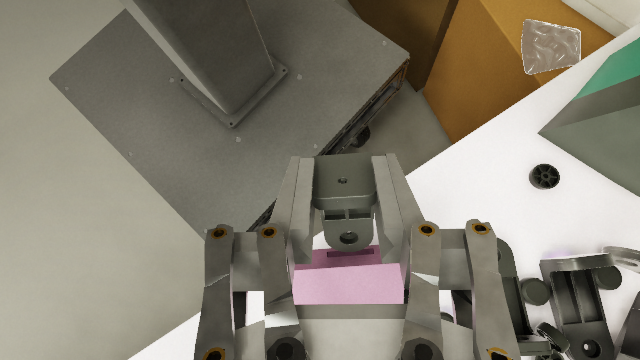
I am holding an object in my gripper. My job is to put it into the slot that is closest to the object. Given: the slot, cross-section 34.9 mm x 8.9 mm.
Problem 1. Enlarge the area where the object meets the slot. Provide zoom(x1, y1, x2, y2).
zoom(290, 90, 470, 270)
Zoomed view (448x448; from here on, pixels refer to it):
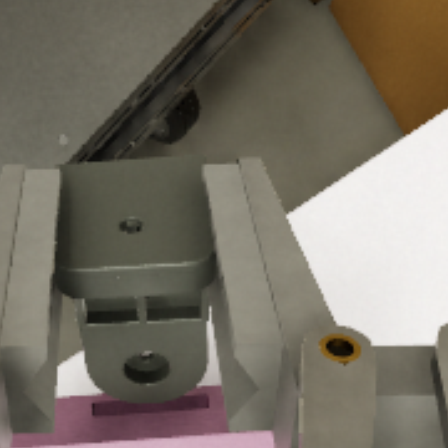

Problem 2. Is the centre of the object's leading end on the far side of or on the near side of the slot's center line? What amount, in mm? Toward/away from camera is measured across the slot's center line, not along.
0.2 mm to the near side

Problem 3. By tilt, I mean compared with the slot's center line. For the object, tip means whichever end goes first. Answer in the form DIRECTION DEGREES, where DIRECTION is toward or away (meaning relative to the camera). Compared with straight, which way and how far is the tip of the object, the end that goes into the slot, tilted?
away 23

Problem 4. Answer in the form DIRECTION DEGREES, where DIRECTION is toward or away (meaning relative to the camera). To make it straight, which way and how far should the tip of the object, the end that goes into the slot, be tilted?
toward 23

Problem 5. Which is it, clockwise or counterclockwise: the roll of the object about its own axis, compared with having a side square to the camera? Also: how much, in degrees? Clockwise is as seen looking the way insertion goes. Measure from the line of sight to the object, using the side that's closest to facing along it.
2 degrees clockwise

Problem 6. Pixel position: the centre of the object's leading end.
(149, 395)

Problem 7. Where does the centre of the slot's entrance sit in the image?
(149, 405)

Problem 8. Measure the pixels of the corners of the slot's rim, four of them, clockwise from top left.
(91, 402), (206, 393), (210, 408), (90, 417)

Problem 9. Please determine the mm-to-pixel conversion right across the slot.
3.4

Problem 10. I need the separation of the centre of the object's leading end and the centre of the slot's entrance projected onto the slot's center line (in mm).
3.5

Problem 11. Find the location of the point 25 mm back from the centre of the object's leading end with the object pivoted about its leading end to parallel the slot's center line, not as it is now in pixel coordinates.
(142, 316)

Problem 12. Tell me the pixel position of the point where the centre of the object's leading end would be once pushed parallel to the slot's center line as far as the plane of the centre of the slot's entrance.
(150, 405)
